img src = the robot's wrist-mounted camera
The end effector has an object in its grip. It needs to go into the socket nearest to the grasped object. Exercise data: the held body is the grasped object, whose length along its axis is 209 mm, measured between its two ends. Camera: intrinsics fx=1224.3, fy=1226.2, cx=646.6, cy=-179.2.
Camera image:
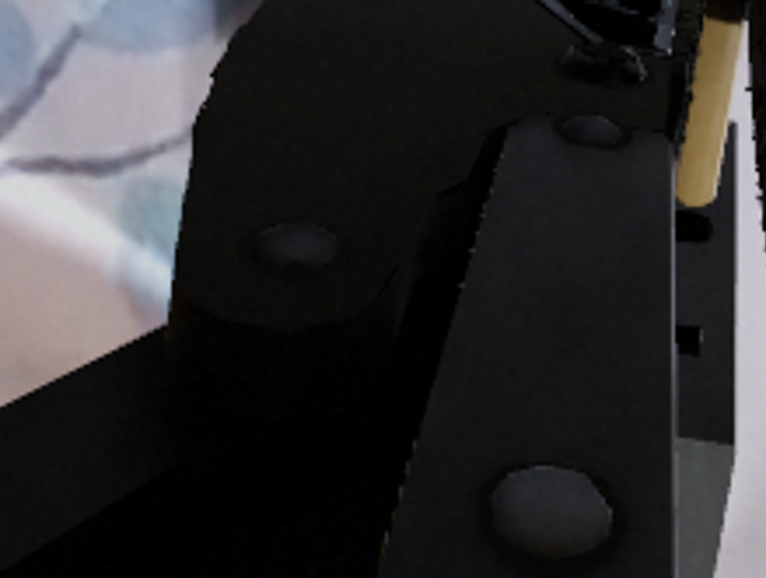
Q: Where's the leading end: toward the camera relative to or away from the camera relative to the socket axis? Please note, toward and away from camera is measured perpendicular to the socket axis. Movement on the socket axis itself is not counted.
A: Toward
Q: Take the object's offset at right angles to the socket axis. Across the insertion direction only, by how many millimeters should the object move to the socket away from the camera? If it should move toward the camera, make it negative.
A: +3 mm
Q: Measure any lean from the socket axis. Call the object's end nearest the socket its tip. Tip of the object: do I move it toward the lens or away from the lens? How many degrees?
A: Away from the lens, 5.6°
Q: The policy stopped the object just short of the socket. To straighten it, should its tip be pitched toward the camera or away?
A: Its tip should be pitched away from the camera.
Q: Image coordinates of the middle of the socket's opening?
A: [687, 226]
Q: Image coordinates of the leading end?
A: [692, 197]
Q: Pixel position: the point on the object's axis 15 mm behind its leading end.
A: [712, 80]
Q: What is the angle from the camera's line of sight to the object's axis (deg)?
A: 61.1°
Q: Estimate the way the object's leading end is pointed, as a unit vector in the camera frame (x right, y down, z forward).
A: [-0.15, 0.97, 0.21]
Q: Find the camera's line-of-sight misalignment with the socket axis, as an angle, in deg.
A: 54.3°
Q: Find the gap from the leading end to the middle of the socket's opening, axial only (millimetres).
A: 6 mm
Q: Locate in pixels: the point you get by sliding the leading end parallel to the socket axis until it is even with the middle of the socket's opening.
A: [685, 243]
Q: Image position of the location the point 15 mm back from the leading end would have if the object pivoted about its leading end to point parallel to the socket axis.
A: [708, 85]
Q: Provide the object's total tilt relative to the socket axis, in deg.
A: 5.7°
